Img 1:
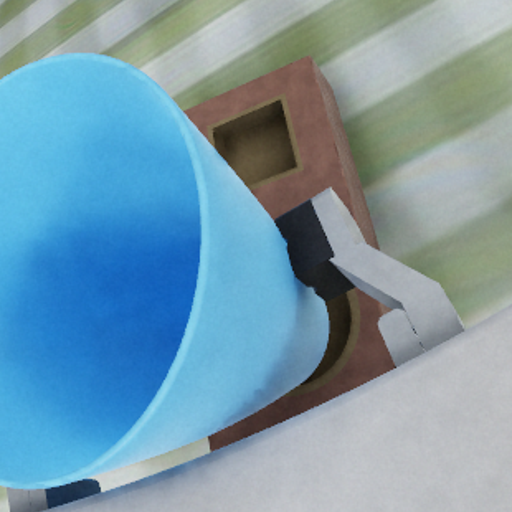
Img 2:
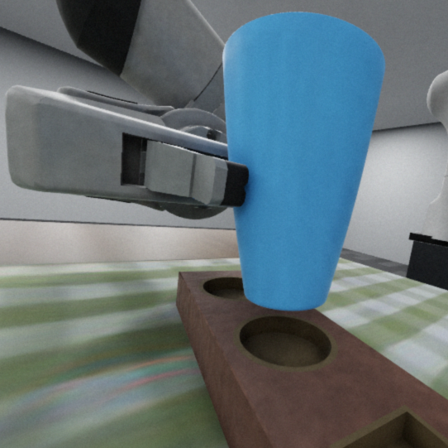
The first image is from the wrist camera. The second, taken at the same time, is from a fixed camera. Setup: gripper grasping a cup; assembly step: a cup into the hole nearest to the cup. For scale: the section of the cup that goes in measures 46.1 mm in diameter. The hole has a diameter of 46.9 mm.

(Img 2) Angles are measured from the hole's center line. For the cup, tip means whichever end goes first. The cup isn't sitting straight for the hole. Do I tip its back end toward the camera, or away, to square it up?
Toward
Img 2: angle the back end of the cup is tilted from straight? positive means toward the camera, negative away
-3°
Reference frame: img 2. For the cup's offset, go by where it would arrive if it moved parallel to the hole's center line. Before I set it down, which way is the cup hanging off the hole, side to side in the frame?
Left
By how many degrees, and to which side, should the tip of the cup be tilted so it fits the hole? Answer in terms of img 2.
4° to the left
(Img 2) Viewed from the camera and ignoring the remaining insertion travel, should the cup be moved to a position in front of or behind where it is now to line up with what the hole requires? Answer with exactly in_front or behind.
in_front
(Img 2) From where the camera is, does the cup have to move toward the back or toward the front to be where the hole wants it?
front
